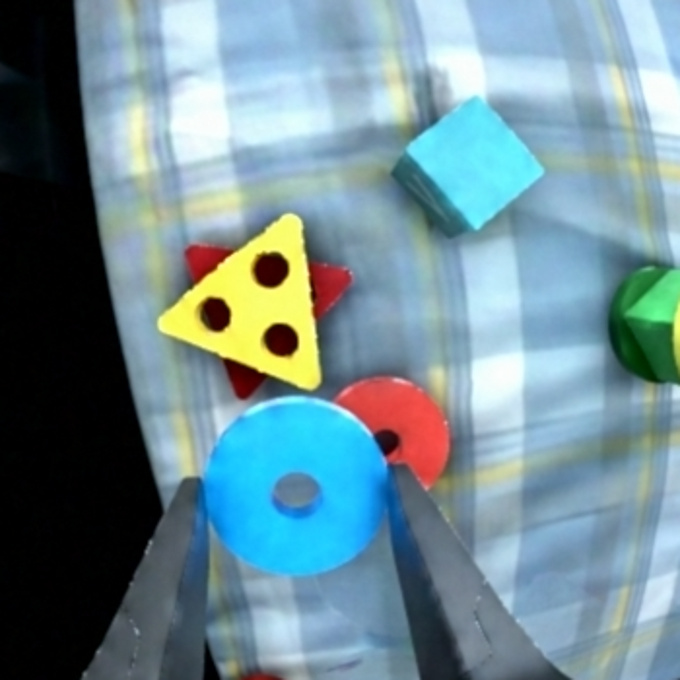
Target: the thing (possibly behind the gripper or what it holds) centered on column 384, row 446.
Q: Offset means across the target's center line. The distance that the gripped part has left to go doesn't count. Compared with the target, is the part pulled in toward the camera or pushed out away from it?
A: Pulled in

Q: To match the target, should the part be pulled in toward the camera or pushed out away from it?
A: Pushed out

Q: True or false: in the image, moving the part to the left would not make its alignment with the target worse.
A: False

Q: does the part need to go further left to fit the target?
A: no

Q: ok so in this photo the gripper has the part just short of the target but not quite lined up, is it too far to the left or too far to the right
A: too far to the left
